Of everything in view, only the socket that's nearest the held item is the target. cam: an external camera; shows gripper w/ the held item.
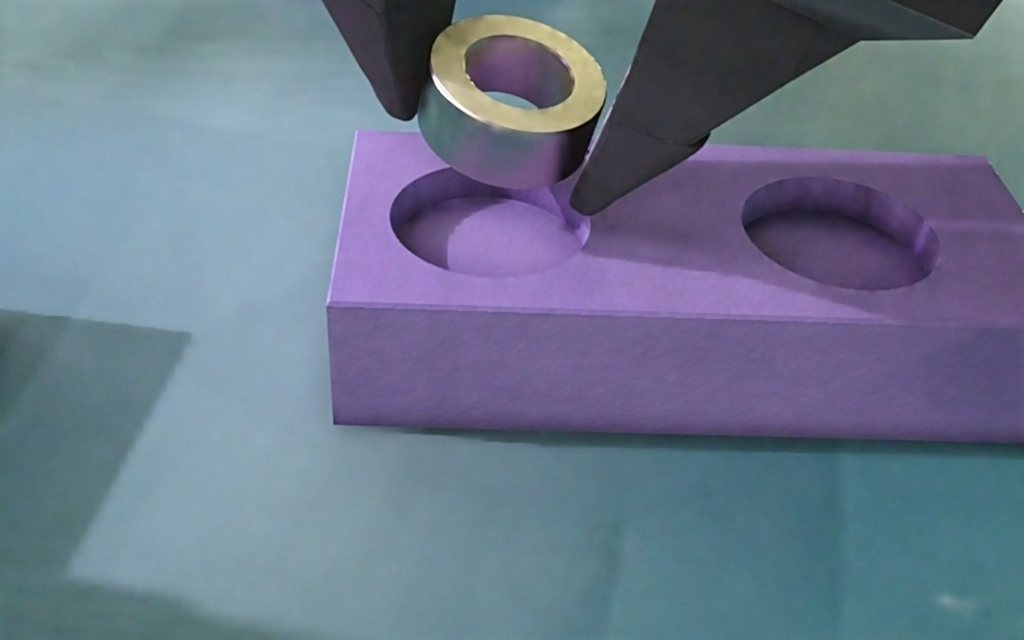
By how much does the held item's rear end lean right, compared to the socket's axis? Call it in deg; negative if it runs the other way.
9
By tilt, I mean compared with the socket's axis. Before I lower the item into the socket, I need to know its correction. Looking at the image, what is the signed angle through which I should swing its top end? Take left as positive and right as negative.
9°
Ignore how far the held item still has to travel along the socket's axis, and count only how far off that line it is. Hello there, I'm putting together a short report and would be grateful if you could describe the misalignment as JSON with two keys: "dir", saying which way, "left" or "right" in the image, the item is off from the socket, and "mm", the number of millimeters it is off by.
{"dir": "right", "mm": 1}
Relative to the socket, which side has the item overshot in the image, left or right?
Right
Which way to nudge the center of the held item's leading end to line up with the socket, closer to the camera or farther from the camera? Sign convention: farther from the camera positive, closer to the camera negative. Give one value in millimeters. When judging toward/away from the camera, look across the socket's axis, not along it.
-4
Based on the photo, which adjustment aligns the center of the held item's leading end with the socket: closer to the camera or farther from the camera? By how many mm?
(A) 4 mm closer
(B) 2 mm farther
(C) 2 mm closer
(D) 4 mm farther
A
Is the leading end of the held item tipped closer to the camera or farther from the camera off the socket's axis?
farther
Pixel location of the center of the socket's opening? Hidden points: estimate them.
(490, 216)
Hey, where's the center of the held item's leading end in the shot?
(503, 128)
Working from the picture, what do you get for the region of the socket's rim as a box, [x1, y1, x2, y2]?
[389, 163, 589, 277]
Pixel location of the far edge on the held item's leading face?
(508, 74)
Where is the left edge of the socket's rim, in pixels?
(389, 210)
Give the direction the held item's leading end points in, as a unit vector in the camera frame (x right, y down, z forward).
[-0.22, 0.62, 0.76]
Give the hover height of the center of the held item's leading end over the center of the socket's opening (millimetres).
13 mm
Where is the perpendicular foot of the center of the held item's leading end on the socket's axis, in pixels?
(494, 142)
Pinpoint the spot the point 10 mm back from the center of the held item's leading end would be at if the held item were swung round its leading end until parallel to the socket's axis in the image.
(507, 64)
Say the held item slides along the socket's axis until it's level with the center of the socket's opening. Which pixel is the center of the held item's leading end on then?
(498, 201)
